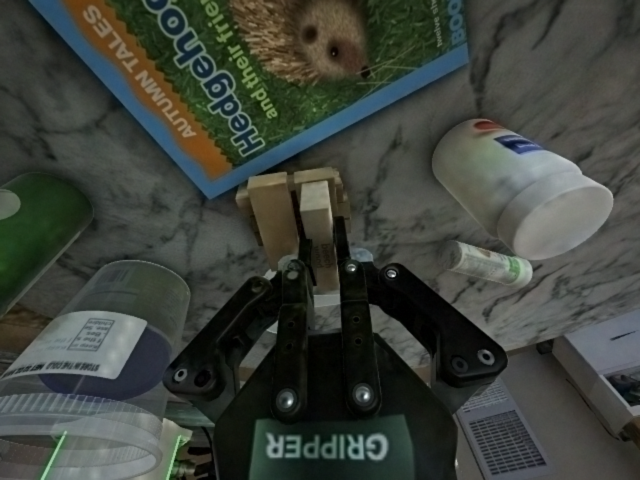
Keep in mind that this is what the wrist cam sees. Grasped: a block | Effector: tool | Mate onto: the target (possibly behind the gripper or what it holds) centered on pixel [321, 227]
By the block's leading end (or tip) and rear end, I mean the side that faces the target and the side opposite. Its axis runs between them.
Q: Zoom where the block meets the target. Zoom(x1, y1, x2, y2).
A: zoom(230, 150, 410, 330)
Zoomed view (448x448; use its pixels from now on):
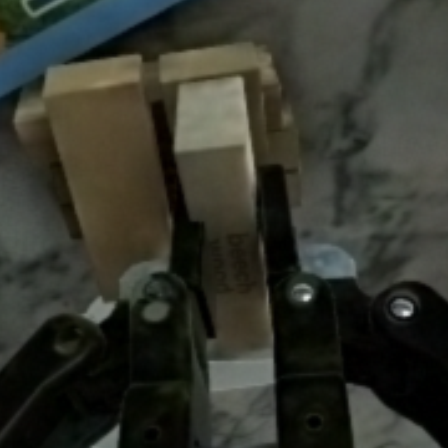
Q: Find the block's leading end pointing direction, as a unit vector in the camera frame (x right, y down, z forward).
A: [0.00, -0.71, 0.71]
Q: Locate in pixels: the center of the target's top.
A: [228, 193]
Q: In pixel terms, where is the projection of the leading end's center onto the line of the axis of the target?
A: [230, 208]
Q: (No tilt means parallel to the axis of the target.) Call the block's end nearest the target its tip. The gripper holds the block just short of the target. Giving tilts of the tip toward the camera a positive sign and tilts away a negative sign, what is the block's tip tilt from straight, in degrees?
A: +4°
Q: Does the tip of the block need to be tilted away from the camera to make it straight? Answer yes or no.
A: yes
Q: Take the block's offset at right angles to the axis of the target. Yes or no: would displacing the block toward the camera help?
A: No
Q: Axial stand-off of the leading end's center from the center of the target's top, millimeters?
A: 6.7 mm
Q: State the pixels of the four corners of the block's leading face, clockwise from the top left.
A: [177, 82], [242, 74], [269, 281], [220, 285]
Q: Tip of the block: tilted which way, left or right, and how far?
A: 7° to the right
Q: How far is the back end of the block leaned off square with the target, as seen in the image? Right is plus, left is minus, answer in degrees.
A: -7°
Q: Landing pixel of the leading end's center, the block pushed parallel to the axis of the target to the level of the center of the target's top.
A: [227, 181]
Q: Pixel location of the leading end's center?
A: [230, 195]
